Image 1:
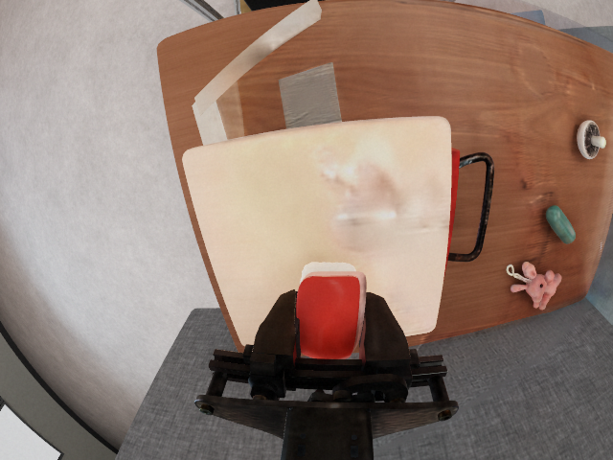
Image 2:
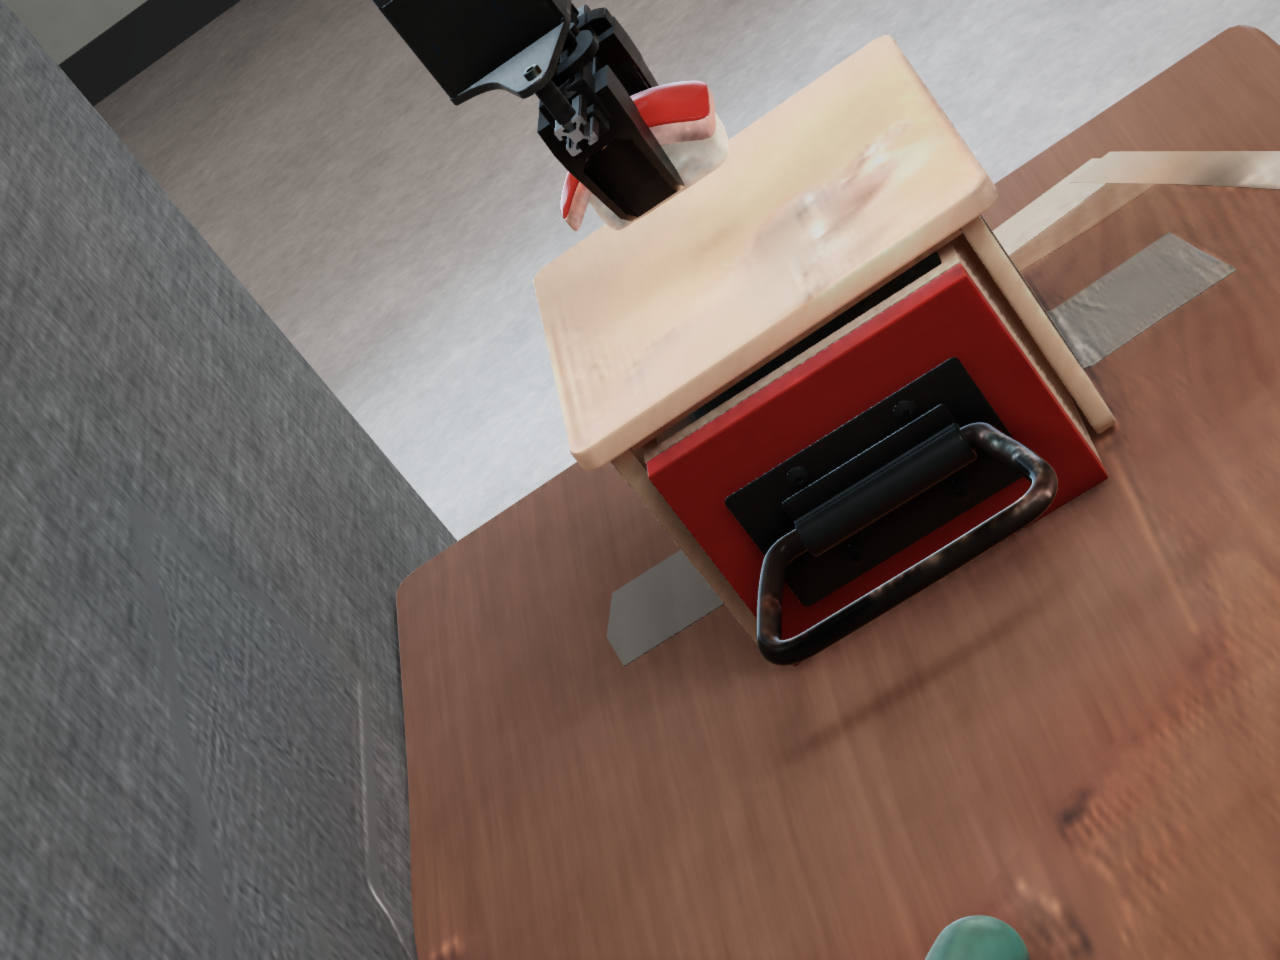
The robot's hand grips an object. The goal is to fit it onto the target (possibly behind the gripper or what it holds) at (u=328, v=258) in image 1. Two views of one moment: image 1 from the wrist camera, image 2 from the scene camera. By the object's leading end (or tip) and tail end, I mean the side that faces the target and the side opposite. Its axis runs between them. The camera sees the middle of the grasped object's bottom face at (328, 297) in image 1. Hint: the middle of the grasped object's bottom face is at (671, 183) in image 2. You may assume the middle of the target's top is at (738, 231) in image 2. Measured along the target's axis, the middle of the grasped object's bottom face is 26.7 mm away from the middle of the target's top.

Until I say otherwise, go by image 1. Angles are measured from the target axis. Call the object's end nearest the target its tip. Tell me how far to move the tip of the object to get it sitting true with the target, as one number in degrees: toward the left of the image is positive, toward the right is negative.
2°
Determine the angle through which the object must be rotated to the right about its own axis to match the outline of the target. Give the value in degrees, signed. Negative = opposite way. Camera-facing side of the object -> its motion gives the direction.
-7
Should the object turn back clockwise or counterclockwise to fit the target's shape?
counterclockwise
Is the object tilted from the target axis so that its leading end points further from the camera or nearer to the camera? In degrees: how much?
nearer, 1 deg
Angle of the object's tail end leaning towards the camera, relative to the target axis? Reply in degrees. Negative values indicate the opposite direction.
-1
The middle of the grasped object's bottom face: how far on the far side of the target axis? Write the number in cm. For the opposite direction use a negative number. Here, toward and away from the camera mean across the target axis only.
0.90
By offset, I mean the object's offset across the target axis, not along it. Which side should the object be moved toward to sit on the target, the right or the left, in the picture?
right
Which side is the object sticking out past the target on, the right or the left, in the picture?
left
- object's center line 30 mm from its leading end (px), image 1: (327, 339)
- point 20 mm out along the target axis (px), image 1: (329, 276)
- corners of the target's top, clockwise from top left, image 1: (178, 151), (451, 116), (435, 331), (242, 348)
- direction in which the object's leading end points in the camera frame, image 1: [0.08, -0.43, 0.90]
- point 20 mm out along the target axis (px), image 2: (705, 185)
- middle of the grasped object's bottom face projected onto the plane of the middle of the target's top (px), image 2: (715, 244)
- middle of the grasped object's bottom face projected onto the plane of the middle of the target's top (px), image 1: (327, 271)
